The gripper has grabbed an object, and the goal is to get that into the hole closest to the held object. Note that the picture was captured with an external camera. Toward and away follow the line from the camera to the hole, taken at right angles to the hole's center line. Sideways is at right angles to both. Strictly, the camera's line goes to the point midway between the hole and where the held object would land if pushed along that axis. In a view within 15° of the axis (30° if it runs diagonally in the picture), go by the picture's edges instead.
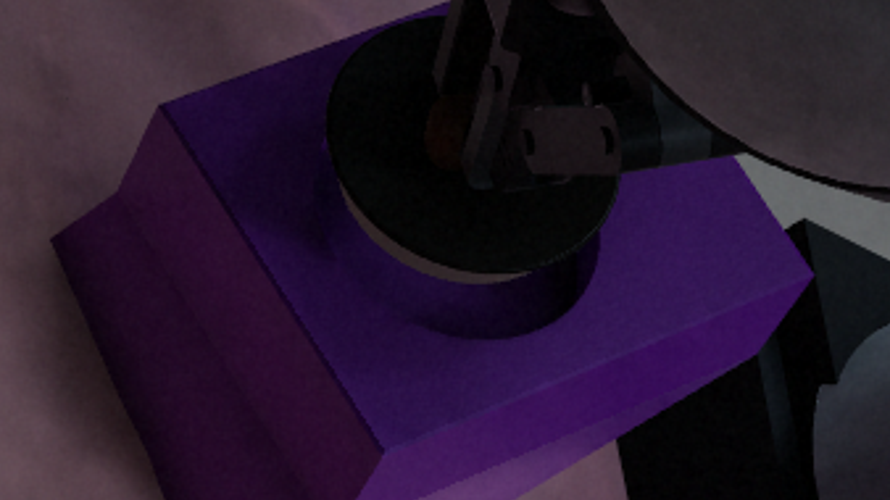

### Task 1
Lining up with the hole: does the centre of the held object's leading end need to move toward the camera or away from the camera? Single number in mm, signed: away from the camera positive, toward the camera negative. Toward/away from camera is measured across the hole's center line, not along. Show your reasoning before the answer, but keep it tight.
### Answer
Leading end at x=457, y=177, hole at x=458, y=209
Gap along the axis ≈ 12.5 mm
Pushed straight in, it lands at x=438, y=211
Its miss has a component of 11.1 px toward the camera
Scale that way ≈ 3.92 px/mm
Offset = 11.1 / 3.92 = 2.8 mm
=> 2.8

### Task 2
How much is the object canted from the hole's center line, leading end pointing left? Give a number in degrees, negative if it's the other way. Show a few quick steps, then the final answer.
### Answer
Leading end at x=457, y=177
10 mm back along its center line: x=470, y=150
If it were straight, that would be at x=473, y=150
The difference has a component of 2.6 px left
At about 5.07 px/mm, that's 2.6 / 5.07 = 0.5 mm
Its back end leans asin(0.5 / 10) = 3° that way, so its leading end points right
=> -3

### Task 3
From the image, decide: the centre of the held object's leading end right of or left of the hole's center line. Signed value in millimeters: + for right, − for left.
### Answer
-3.3
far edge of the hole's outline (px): x=517, y=109
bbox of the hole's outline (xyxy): [313, 83, 599, 339]
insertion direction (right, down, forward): [-0.33, 0.48, 0.81]
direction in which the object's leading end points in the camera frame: [-0.27, 0.48, 0.84]
